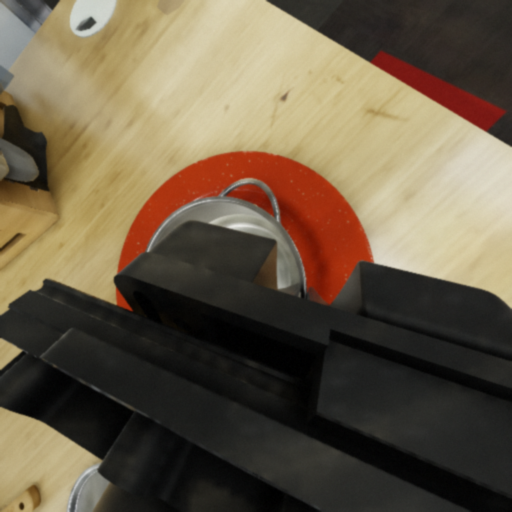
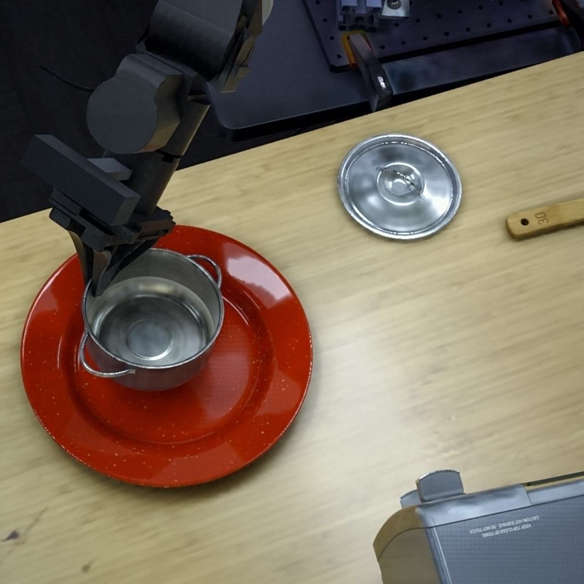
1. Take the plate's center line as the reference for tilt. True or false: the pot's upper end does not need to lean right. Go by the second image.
true
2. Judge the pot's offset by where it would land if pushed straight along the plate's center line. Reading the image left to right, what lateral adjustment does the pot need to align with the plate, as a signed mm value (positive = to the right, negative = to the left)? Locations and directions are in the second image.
+16.2 mm
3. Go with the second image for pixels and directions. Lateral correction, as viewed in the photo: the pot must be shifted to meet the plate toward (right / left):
Right
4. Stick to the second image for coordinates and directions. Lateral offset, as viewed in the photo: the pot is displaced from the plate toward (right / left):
Left
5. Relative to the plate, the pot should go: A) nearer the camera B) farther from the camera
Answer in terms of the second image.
A
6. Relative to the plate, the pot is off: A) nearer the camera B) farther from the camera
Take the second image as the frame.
B
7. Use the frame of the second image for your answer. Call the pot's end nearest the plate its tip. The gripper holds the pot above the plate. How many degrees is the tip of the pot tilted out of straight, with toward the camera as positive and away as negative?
+5°
